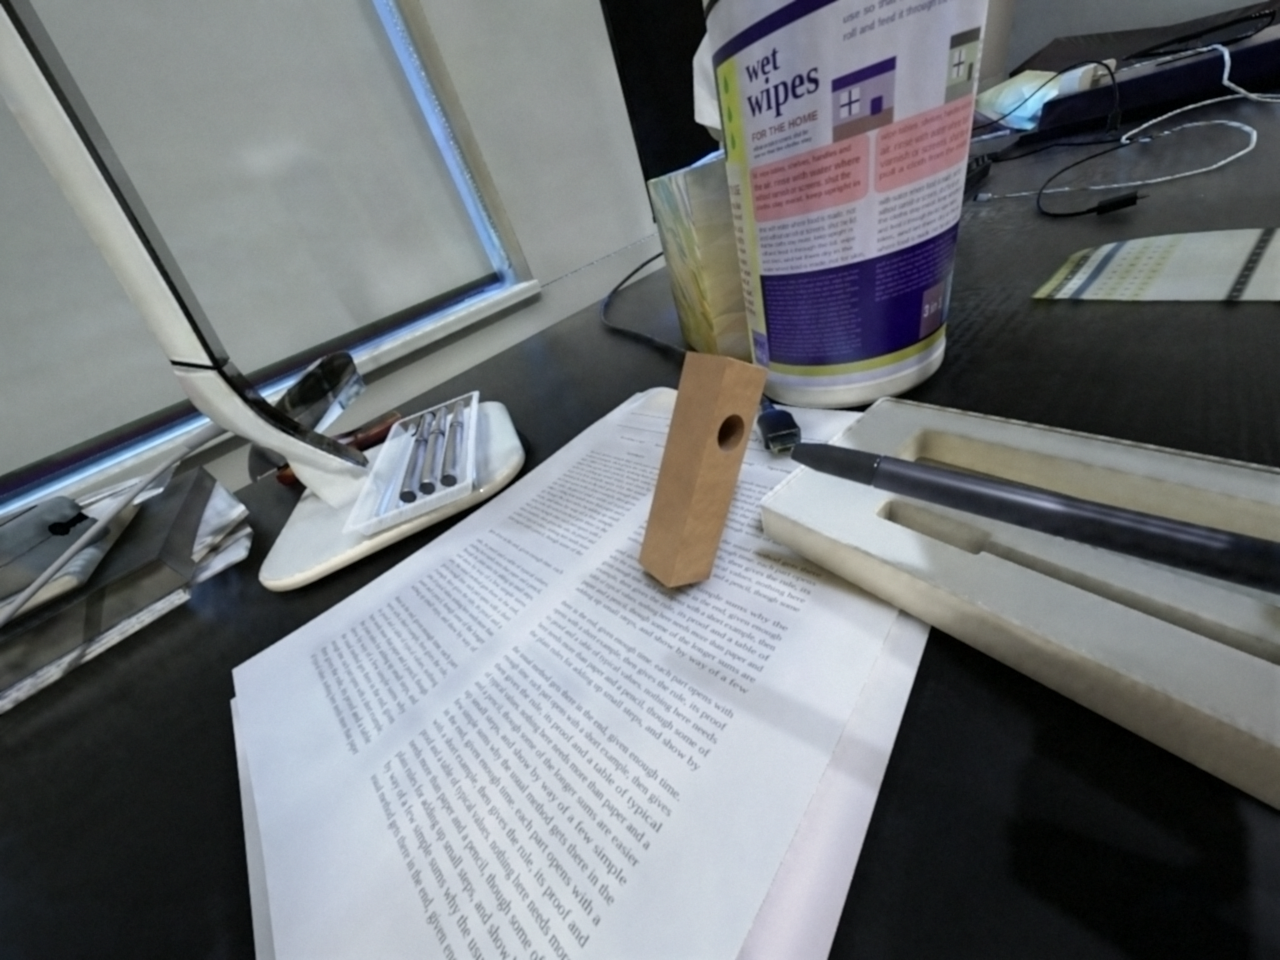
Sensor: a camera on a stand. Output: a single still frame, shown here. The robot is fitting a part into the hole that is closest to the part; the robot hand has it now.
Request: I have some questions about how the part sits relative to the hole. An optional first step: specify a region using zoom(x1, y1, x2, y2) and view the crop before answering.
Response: zoom(620, 280, 930, 590)
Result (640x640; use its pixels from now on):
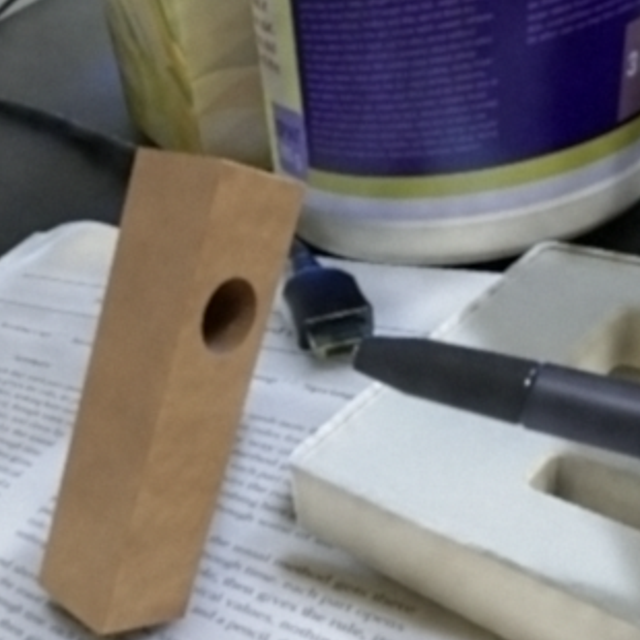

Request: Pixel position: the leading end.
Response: [353, 351]

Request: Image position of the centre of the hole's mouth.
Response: [229, 316]

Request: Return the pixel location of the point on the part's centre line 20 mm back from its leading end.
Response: [517, 391]

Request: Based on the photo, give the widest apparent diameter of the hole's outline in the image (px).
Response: 81

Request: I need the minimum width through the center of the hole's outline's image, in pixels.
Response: 51

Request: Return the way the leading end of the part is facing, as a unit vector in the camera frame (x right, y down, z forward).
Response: [-0.76, -0.28, 0.58]

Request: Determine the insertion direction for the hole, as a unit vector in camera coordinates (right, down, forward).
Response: [-0.59, -0.32, 0.74]

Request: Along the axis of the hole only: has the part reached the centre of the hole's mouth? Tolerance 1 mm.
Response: No

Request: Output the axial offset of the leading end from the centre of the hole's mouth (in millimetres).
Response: 29.8

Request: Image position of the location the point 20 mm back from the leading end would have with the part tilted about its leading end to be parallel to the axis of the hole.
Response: [502, 398]

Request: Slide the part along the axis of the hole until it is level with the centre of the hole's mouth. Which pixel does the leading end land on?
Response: [192, 300]

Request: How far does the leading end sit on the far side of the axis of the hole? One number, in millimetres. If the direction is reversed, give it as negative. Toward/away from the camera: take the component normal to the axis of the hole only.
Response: -10.0

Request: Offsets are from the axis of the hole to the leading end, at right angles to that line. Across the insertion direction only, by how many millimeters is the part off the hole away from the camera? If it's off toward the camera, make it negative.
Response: -10.0 mm

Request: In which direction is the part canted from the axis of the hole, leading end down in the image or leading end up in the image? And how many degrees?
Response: 4° down

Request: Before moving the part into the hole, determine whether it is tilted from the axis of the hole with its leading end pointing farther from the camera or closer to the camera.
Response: Closer

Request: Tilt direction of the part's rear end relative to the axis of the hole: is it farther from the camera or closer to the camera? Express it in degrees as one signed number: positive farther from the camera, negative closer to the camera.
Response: +13
